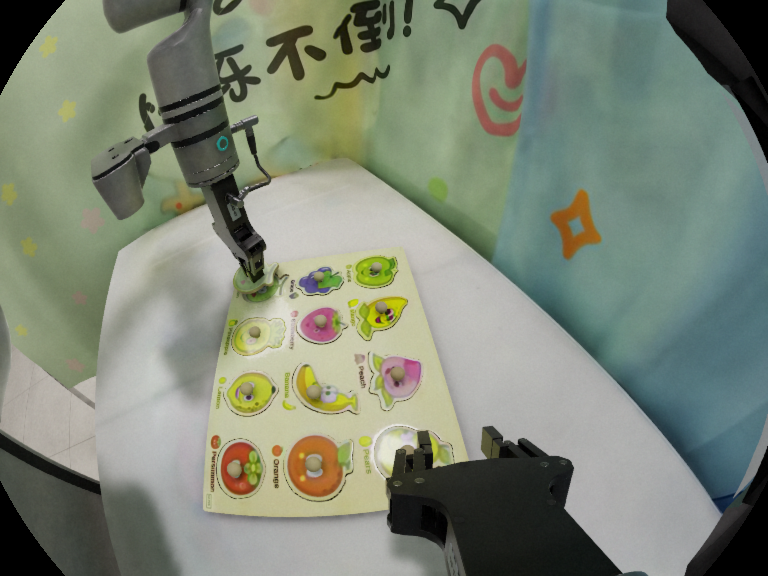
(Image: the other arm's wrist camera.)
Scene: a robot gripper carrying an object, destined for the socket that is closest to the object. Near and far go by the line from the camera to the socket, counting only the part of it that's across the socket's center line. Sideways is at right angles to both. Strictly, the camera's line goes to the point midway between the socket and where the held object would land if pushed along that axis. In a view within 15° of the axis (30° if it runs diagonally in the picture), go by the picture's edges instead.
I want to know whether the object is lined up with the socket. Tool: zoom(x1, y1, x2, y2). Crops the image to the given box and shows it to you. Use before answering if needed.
zoom(210, 230, 310, 330)
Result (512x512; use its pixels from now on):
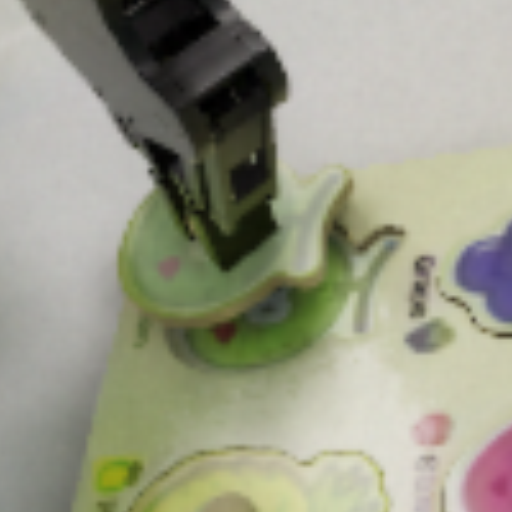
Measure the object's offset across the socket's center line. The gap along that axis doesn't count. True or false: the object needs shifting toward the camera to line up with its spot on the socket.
True
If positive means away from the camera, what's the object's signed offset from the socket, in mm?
+17.7 mm
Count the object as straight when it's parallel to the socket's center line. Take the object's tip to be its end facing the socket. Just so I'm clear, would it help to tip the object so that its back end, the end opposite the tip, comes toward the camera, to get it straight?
No
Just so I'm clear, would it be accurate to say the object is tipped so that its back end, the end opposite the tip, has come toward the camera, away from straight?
Yes
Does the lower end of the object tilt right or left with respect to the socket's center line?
right
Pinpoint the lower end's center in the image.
[238, 235]
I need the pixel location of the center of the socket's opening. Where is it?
[284, 285]
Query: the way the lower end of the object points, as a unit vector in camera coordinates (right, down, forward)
[0.02, 0.63, 0.78]
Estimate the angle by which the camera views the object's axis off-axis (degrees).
47
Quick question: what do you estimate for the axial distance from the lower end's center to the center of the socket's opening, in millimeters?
5.9
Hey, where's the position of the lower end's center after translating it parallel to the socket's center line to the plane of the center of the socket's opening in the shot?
[246, 253]
